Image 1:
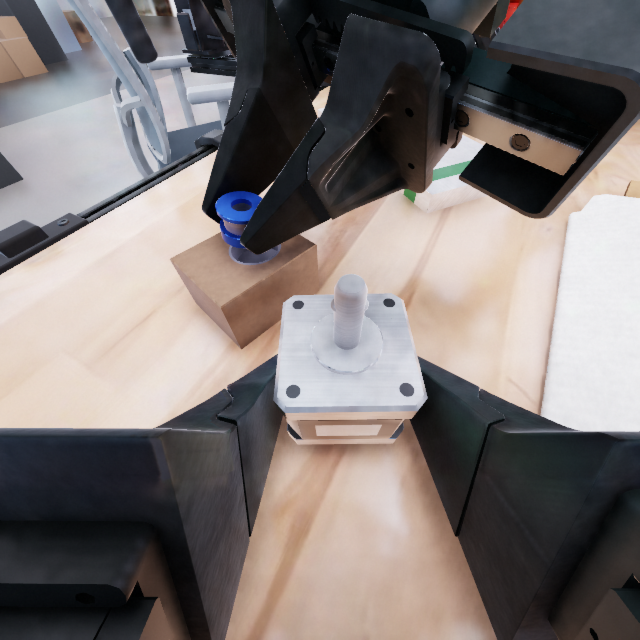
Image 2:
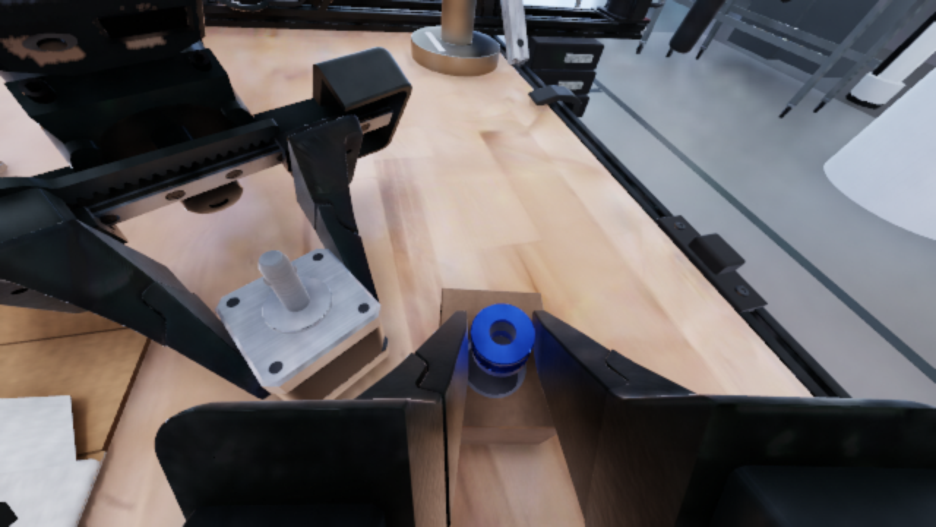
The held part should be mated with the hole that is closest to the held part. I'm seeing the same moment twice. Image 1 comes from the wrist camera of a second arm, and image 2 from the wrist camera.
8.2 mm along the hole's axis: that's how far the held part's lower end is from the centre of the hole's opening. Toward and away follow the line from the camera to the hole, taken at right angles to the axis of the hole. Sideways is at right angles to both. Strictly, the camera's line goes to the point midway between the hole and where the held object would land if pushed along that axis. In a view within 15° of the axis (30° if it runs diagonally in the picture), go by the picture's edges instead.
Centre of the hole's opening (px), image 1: (255, 247)
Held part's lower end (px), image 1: (245, 233)
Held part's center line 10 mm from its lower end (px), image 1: (242, 213)
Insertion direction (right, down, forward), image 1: [0.03, 0.61, 0.80]
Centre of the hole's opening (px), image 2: (493, 362)
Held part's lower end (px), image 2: (500, 347)
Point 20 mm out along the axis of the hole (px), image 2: (504, 338)
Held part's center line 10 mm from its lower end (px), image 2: (502, 336)
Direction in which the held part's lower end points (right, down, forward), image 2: [0.03, 0.57, 0.82]
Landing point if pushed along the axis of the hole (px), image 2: (496, 356)
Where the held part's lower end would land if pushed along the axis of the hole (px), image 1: (249, 248)
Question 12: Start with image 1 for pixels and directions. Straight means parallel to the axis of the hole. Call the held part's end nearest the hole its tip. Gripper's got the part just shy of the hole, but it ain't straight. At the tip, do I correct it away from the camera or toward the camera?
Toward
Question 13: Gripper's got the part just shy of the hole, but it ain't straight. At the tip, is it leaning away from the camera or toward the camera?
Away
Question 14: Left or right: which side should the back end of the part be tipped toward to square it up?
Left
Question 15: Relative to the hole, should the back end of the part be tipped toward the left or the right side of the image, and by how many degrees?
Toward the left side, 7 degrees
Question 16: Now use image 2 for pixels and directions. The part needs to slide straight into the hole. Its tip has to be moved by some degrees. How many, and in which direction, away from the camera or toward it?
7 degrees, toward the camera.
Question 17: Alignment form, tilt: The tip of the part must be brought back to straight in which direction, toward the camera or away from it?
The tip must be brought back 7° toward the camera.
